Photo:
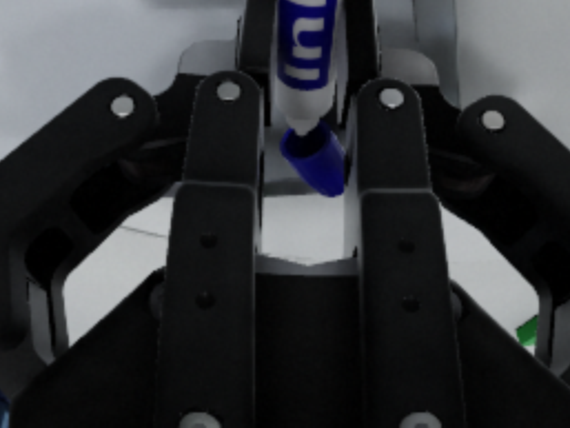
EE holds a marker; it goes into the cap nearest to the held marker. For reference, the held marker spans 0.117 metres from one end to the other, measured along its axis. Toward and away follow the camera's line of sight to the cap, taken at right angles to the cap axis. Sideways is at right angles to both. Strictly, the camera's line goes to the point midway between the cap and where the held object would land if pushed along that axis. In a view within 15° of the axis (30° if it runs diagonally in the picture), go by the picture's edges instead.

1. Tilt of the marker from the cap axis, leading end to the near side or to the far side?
Far side
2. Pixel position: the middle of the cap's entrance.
(305, 140)
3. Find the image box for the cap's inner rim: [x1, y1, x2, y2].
[284, 122, 326, 158]
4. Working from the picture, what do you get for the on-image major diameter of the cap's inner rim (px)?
45 px
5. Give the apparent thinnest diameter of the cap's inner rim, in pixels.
32 px
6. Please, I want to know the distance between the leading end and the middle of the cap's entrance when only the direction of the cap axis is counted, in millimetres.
4.4 mm
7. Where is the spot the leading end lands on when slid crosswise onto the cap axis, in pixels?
(300, 132)
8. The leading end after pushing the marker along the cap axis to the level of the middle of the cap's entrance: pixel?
(307, 138)
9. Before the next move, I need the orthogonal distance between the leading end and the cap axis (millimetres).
0.7 mm
